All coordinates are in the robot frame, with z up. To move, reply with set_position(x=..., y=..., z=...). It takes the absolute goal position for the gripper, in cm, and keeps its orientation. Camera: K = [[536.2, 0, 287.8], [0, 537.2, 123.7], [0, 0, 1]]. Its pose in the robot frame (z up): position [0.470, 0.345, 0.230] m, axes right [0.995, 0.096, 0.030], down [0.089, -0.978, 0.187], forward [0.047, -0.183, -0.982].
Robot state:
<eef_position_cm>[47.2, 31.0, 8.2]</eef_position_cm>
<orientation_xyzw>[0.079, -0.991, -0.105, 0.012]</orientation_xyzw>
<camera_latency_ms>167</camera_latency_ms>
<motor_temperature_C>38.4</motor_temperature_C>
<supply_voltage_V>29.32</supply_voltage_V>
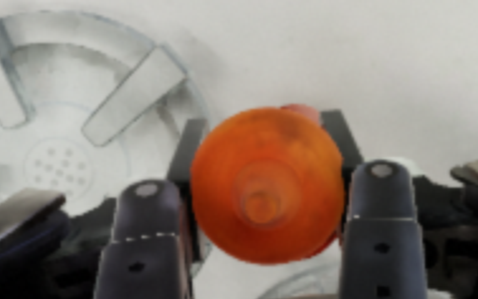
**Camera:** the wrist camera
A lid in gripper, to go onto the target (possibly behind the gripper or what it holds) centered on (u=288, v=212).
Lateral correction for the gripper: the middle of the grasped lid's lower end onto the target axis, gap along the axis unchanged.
set_position(x=47.9, y=29.4, z=8.2)

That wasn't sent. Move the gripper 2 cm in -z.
set_position(x=47.2, y=31.0, z=6.2)

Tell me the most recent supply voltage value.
29.32 V
